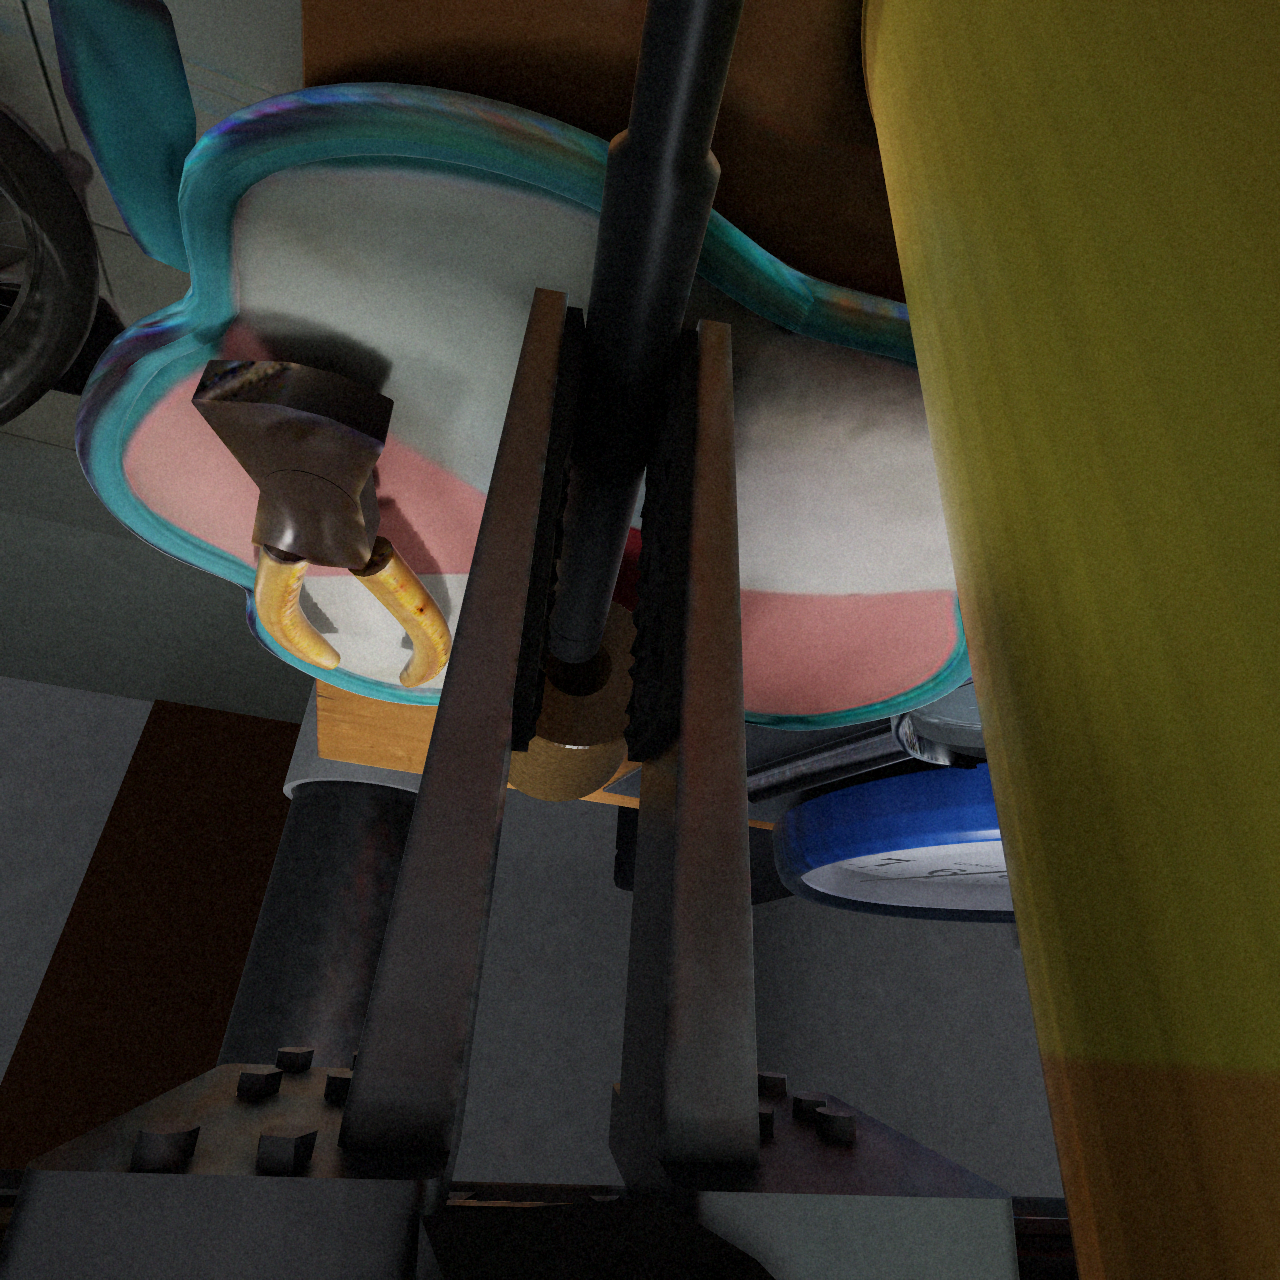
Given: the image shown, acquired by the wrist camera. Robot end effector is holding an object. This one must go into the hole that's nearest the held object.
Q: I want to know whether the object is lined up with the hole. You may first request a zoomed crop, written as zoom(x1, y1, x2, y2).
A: zoom(420, 460, 670, 710)
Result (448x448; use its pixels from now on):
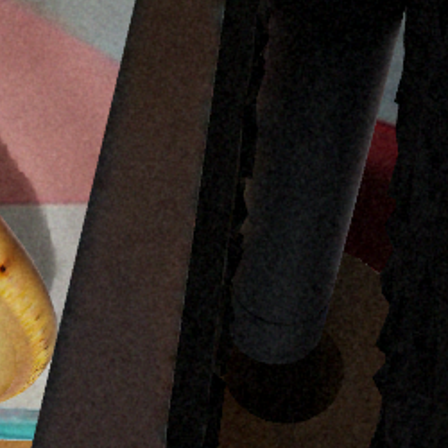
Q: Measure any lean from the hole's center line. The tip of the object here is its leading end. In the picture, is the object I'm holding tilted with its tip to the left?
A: No
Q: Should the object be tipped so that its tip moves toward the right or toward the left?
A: Its tip should move toward the left.
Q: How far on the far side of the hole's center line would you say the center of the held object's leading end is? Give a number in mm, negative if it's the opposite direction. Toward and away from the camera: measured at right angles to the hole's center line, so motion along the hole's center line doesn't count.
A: 1
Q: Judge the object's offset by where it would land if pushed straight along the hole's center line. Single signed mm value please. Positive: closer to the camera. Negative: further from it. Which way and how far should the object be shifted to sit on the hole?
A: 1
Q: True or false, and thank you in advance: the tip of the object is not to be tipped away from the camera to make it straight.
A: False
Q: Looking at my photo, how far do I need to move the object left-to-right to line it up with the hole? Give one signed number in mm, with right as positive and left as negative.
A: +2 mm
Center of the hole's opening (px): (283, 367)
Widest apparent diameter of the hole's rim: 122 px
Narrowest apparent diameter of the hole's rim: 109 px
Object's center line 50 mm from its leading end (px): (328, 39)
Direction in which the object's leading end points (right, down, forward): [-0.17, 0.49, 0.85]
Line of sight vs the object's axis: 30 degrees
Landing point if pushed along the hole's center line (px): (267, 351)
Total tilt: 3 degrees
